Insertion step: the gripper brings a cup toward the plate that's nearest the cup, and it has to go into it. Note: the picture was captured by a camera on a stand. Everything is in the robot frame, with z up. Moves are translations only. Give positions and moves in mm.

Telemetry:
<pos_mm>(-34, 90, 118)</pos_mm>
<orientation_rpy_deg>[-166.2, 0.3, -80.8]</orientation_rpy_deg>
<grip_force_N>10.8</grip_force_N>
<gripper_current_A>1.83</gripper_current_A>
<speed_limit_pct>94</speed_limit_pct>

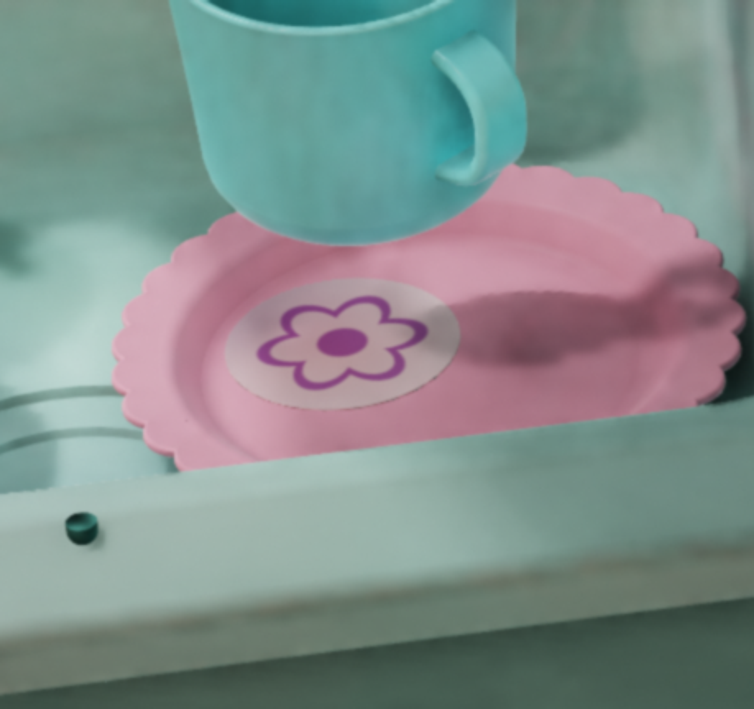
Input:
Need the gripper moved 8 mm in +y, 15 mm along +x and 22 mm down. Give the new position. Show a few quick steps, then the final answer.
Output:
Now at (-34, 90, 118)
Move by (15, 8, -22)
x: -34 + 15 = -19
y: 90 + 8 = 98
z: 118 - 22 = 96
So: (-19, 98, 96)
